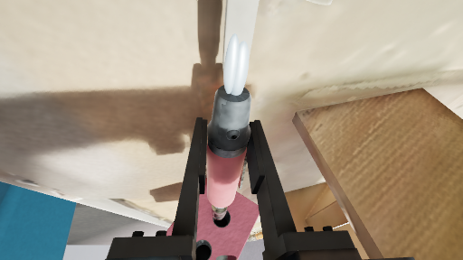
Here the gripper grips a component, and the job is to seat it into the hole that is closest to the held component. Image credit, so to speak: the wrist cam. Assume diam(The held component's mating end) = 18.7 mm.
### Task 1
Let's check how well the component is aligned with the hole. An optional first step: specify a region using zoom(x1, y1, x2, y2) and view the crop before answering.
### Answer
zoom(160, 140, 260, 240)
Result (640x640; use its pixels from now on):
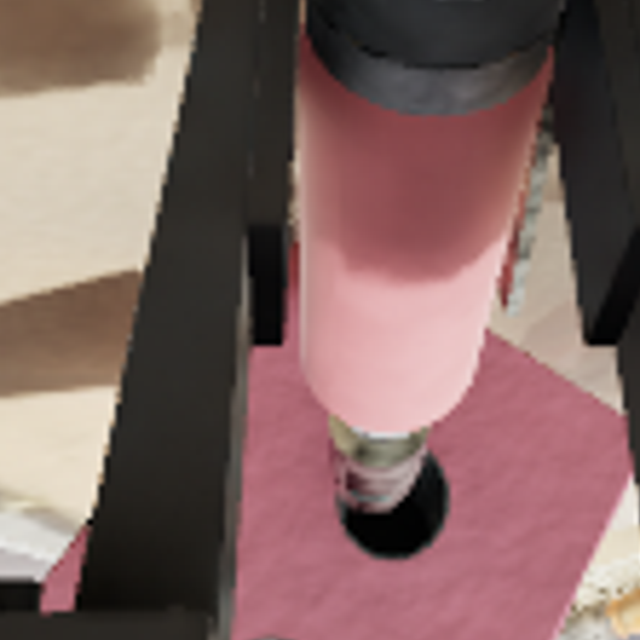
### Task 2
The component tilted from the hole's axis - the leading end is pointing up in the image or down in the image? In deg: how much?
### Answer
7.4° down
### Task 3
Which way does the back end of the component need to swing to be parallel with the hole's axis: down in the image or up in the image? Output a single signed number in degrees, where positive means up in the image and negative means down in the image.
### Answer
-7.4
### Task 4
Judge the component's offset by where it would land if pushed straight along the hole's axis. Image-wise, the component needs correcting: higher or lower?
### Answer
Lower
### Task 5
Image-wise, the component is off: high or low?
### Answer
High
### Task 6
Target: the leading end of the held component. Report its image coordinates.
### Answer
[373, 470]
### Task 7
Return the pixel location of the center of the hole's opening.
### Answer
[393, 497]
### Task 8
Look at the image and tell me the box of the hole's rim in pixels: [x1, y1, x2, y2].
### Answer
[340, 442, 446, 556]
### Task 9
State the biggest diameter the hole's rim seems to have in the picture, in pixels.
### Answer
115
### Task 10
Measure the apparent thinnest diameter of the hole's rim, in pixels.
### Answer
105
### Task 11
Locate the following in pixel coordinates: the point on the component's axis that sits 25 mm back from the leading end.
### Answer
[380, 413]
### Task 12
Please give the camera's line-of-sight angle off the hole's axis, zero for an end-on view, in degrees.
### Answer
12.4
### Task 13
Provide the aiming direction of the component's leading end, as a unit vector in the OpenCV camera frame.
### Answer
[-0.10, 0.70, 0.70]
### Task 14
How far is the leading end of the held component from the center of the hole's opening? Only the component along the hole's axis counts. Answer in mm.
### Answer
Can't tell exactly when looking along the axis: probably 0 to 22 mm. A side view would settle it.
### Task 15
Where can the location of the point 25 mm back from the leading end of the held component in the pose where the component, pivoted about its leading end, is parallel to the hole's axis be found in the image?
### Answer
[379, 432]
